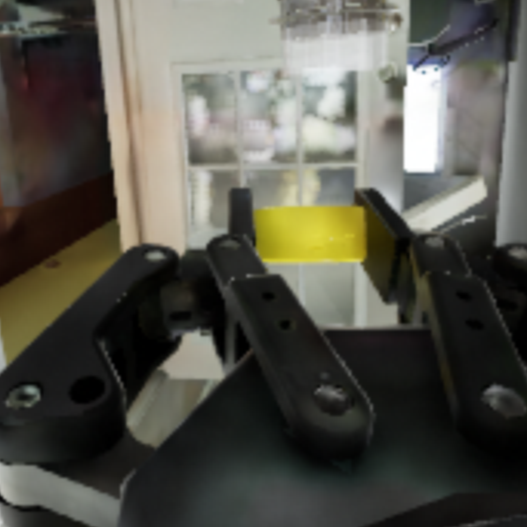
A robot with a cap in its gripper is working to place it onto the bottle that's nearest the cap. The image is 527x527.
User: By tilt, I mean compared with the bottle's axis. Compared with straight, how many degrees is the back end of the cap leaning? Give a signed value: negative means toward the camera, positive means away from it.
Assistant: -18°
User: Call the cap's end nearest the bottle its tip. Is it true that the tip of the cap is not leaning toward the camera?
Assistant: Yes
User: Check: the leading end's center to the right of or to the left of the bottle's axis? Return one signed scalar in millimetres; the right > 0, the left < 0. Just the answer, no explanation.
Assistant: -7.6
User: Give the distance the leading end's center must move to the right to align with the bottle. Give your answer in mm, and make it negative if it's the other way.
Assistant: +7.6
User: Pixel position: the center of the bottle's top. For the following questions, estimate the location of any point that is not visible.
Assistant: [332, 73]
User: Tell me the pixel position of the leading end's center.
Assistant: [307, 209]
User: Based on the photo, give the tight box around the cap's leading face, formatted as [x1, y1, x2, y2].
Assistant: [253, 205, 364, 212]
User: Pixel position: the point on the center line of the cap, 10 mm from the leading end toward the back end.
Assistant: [308, 240]
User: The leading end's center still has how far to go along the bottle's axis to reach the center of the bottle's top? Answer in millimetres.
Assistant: 41.2 mm
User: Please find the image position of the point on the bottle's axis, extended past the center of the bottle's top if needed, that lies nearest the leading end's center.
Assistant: [332, 212]
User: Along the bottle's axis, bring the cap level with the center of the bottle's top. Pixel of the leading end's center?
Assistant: [305, 74]
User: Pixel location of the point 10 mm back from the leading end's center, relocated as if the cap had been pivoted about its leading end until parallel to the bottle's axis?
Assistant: [308, 239]
